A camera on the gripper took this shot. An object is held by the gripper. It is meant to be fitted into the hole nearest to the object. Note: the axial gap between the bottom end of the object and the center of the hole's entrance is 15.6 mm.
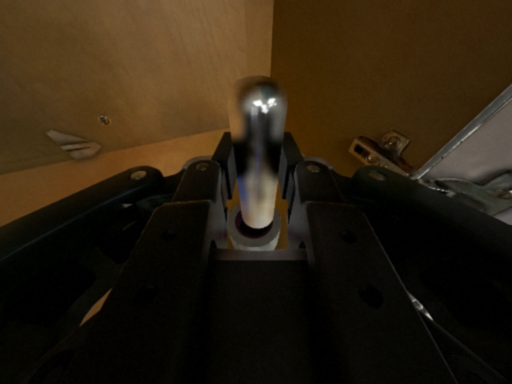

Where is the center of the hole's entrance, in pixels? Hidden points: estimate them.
(253, 220)

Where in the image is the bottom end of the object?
(257, 215)

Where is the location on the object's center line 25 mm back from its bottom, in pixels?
(257, 195)

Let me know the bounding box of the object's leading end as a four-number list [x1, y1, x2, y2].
[242, 203, 273, 229]

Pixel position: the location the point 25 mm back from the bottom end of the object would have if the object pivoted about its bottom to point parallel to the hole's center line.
(257, 197)

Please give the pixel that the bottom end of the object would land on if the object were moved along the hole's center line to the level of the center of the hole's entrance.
(257, 224)

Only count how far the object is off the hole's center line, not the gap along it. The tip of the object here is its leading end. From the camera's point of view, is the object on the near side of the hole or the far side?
The near side.

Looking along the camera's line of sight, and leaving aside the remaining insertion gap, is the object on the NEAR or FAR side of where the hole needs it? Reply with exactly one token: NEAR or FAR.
NEAR

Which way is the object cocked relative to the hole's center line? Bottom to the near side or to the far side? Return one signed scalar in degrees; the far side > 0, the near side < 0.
-4

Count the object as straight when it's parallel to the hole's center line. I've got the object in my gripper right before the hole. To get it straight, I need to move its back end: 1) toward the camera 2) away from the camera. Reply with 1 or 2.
1

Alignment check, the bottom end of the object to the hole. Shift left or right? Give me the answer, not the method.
Left

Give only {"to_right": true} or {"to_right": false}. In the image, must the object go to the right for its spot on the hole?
{"to_right": false}
